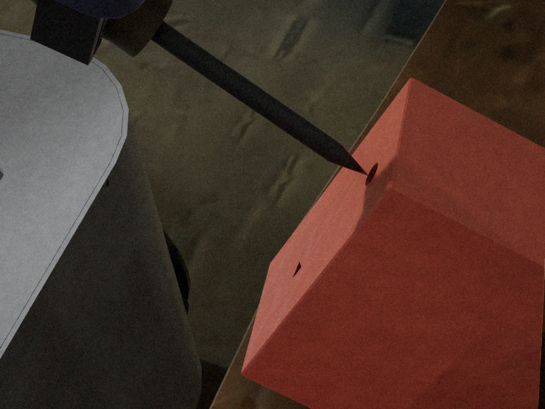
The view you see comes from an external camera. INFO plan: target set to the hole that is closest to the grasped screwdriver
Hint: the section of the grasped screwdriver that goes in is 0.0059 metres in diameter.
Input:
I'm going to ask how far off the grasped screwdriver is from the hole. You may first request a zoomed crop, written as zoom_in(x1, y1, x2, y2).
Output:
zoom_in(270, 80, 410, 220)
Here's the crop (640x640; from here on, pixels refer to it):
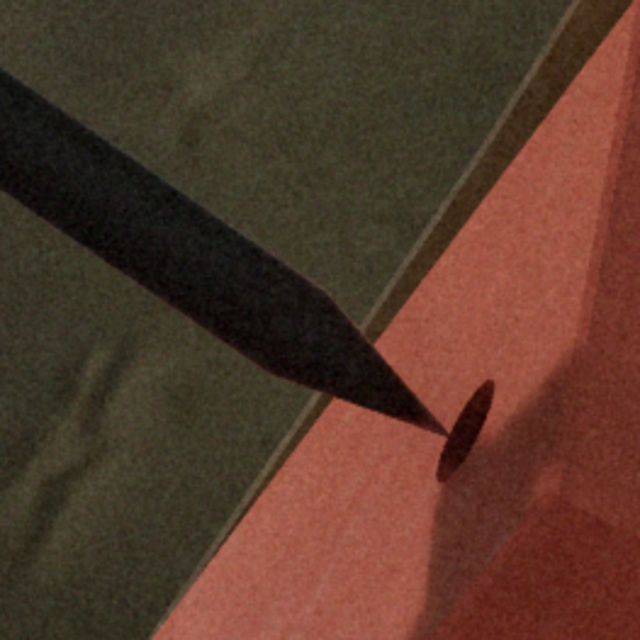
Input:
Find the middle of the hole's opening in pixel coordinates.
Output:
[465, 431]
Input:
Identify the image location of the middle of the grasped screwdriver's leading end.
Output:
[454, 440]
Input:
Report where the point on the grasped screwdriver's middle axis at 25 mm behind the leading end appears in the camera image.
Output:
[119, 212]
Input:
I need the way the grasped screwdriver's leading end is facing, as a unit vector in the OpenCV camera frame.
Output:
[0.80, 0.53, 0.29]
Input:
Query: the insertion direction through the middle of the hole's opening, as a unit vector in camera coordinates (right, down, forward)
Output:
[0.88, 0.44, 0.18]
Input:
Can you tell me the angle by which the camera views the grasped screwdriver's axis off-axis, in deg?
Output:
70 degrees
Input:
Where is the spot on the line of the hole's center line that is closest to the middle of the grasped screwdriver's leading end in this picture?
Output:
[460, 428]
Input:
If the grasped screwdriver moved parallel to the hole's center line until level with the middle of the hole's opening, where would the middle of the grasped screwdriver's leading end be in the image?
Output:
[460, 443]
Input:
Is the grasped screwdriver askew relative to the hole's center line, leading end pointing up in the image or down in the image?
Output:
down
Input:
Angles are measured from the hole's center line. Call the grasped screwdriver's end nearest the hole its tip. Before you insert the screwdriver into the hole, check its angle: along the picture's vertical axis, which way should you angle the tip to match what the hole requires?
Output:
Up
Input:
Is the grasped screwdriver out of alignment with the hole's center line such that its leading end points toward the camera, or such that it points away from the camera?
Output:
away
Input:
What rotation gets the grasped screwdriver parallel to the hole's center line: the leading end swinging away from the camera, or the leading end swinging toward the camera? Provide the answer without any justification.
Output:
toward
